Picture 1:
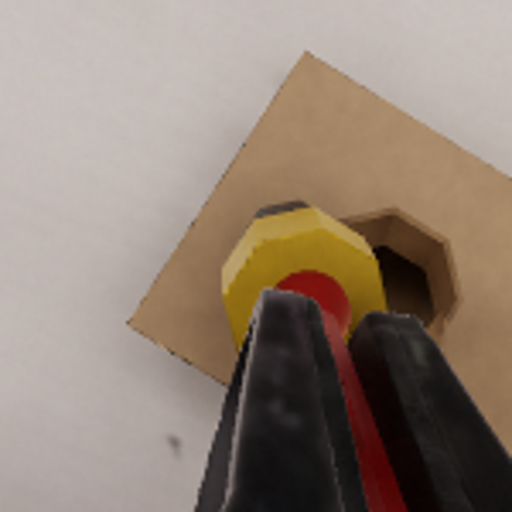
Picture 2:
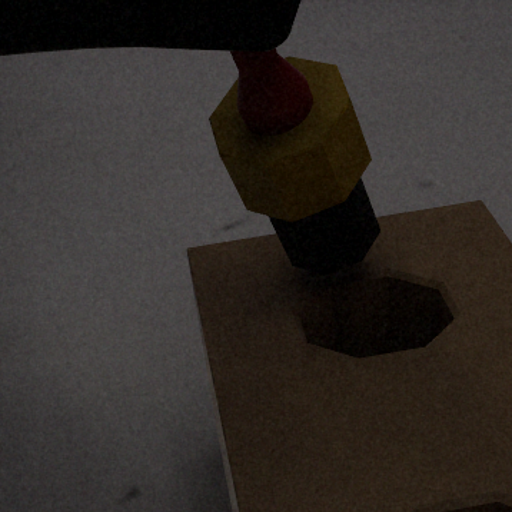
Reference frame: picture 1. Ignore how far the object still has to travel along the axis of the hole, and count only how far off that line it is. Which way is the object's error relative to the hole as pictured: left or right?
Left
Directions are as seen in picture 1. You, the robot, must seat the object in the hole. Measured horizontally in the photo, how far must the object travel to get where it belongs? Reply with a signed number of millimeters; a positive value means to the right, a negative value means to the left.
+15 mm
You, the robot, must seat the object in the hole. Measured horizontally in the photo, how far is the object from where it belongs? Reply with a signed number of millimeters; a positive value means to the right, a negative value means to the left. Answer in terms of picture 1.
-15 mm
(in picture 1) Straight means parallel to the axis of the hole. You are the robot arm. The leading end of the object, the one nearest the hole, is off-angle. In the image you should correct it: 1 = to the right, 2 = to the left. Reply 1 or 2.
1
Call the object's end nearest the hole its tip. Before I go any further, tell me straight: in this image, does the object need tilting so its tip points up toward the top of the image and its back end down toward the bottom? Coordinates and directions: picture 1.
No
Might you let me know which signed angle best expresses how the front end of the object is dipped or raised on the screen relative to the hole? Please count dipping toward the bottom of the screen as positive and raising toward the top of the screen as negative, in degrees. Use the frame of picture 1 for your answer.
-23°
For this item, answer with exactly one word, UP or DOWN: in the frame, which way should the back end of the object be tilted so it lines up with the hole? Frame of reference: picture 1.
UP
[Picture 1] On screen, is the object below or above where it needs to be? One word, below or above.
above
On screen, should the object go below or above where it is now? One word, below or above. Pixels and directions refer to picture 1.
below
